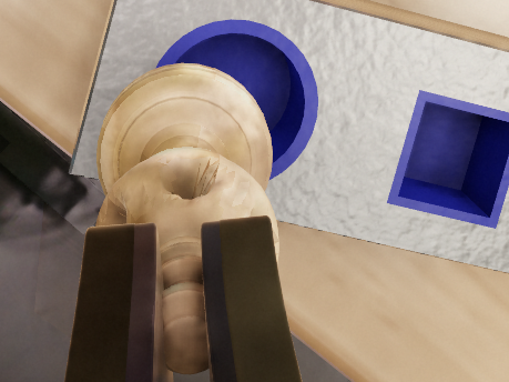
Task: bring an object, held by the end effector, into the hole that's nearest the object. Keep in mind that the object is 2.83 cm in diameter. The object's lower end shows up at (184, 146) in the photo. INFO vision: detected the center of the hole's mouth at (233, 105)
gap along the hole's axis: 27 mm

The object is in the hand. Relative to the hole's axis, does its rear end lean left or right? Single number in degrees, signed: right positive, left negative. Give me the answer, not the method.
-2
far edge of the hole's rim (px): (254, 172)
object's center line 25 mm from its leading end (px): (184, 192)
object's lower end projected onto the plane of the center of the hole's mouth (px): (176, 103)

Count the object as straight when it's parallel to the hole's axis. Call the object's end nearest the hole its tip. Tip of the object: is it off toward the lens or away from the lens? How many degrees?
Away from the lens, 4°
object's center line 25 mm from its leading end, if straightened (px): (195, 202)

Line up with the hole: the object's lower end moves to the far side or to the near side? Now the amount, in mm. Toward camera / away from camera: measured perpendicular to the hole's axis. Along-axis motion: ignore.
4 mm to the far side

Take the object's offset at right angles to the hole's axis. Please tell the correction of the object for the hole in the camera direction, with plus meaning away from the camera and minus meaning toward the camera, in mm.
+4 mm
